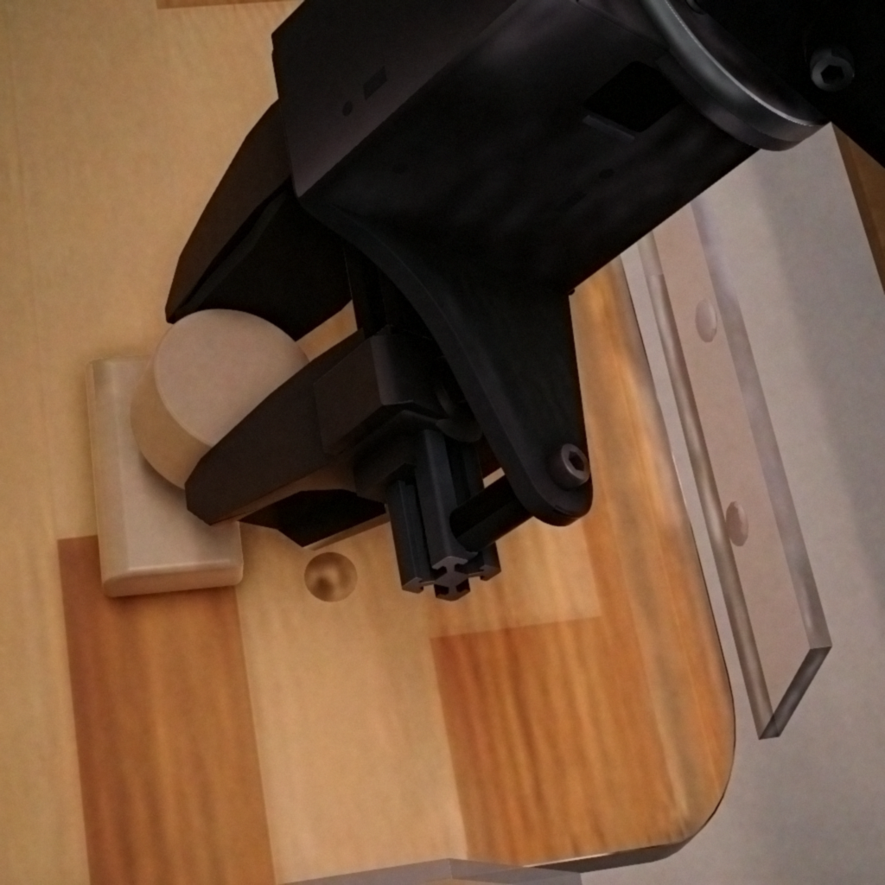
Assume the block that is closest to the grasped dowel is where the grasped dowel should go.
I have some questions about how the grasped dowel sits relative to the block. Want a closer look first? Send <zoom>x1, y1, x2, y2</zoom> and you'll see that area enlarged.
<zoom>0, 280, 440, 720</zoom>
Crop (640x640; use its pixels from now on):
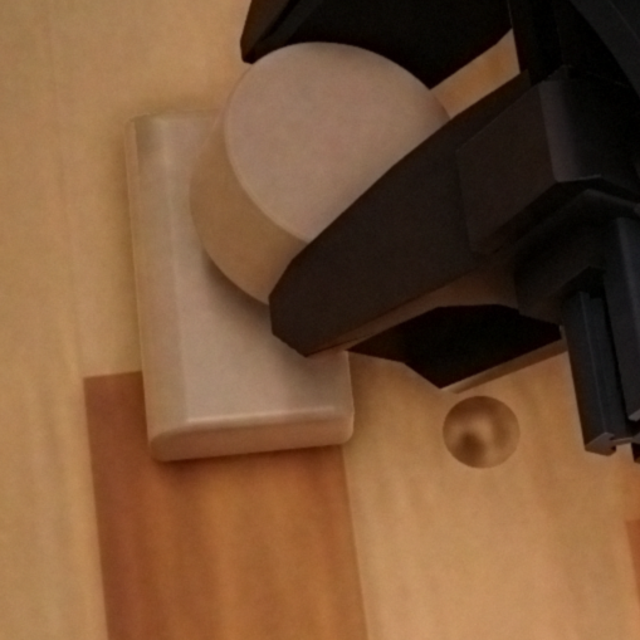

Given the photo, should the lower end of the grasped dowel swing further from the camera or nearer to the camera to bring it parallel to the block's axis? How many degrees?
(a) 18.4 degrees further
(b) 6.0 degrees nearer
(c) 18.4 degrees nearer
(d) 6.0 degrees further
d

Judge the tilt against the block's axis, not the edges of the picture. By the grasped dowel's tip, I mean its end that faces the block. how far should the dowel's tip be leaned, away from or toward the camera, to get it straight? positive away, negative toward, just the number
+6.0°

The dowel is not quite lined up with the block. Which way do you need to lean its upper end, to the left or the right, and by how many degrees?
To the left, 17.2°

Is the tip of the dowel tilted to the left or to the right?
The tip is tilted to the left.

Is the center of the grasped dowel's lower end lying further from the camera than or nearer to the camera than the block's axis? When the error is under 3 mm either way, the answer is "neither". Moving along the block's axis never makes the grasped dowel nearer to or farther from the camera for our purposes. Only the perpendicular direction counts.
neither
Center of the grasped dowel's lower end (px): [306, 213]
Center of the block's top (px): [242, 258]
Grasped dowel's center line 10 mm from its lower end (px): [334, 166]
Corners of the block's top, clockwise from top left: [135, 109], [316, 95], [353, 413], [162, 432]
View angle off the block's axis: 24.8 degrees
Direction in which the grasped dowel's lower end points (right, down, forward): [-0.40, 0.50, 0.77]
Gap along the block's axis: 10.2 mm
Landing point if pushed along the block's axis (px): [306, 252]
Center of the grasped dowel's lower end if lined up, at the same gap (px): [240, 219]
